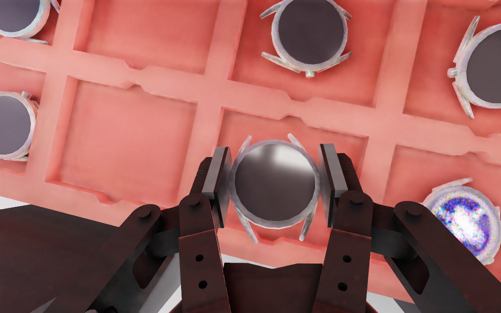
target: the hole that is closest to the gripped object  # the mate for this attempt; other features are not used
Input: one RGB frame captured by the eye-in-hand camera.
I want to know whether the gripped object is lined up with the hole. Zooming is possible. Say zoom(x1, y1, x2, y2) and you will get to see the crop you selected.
zoom(140, 0, 420, 280)
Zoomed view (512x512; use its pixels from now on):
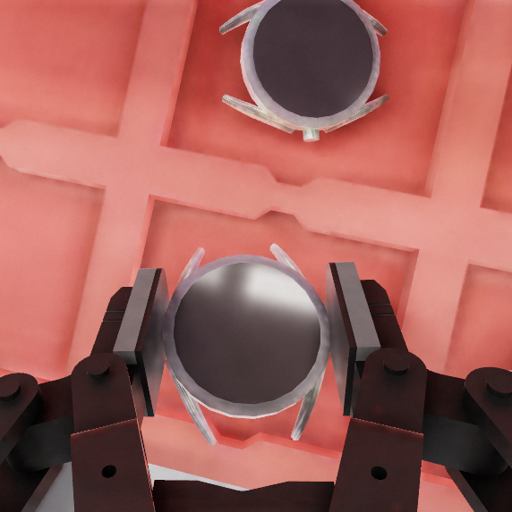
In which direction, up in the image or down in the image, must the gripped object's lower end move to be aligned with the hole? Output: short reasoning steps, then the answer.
Leading end at [244, 340], hole at [257, 327]
Gap along the axis ≈ 23.0 mm
Pushed straight in, it lands at [246, 334]
Its miss has a component of 7.2 px down in the image
Scale that way ≈ 3.0 px/mm
Offset = 7.2 / 3.0 = 2.4 mm
Final answer: up
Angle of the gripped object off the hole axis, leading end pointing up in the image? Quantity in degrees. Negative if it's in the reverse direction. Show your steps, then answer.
Leading end at [244, 340]
10 mm back along its center line: [246, 330]
If it were straight, that would be at [243, 343]
The difference has a component of 12.6 px up in the image
At about 3.66 px/mm, that's 12.6 / 3.66 = 3.4 mm
Its back end leans asin(3.4 / 10) = 20° that way, so its leading end points down in the image
Final answer: -20
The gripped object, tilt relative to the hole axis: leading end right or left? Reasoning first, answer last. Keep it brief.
Leading end at [244, 340]
10 mm back along its center line: [246, 330]
If it were straight, that would be at [243, 343]
The difference has a component of 3.3 px right
At about 3.67 px/mm, that's 3.3 / 3.67 = 0.9 mm
Its back end leans asin(0.9 / 10) = 5° that way, so its leading end points left
Final answer: left
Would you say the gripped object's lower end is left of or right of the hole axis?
left
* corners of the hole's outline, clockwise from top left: [151, 180], [423, 235], [368, 480], [100, 412]
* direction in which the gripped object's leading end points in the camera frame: [0.01, 0.36, 0.93]
